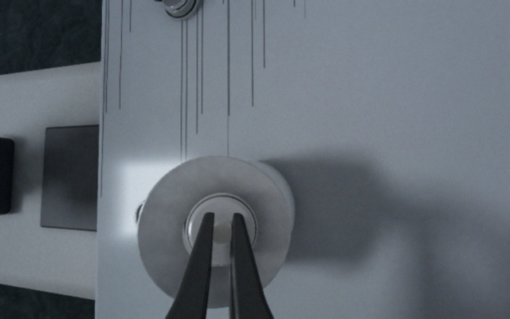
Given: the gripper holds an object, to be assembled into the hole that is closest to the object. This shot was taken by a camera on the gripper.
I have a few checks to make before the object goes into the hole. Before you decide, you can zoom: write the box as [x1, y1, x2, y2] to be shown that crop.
[140, 130, 310, 300]
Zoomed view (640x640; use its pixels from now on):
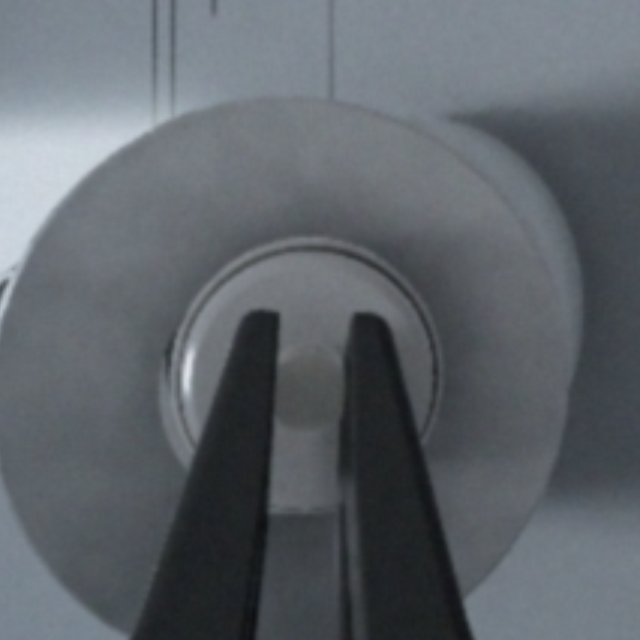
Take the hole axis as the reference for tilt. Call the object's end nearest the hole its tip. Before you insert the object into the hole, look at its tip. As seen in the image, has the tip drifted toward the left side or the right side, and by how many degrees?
The right side, 3 degrees
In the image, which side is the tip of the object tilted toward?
Right
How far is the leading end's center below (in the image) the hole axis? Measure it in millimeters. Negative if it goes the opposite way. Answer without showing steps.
-4
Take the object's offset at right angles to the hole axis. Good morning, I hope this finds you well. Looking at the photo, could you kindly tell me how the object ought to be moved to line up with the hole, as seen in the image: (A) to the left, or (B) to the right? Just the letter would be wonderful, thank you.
A
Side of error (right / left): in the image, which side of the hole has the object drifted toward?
Right
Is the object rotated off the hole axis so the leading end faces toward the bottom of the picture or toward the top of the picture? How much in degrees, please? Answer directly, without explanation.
down, 5 degrees
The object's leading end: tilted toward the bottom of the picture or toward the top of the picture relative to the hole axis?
down
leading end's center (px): (307, 369)
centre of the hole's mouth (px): (288, 387)
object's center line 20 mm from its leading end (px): (309, 399)
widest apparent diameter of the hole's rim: 259 px
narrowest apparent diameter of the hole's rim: 247 px
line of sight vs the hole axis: 15 degrees
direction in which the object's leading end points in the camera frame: [-0.11, 0.07, 0.99]
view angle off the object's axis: 8 degrees
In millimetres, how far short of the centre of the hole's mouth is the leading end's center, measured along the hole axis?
Can't tell exactly from nearly end-on: about 5 to 21 mm. A look from the side would help.
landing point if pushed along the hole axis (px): (303, 353)
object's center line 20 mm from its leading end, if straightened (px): (320, 418)
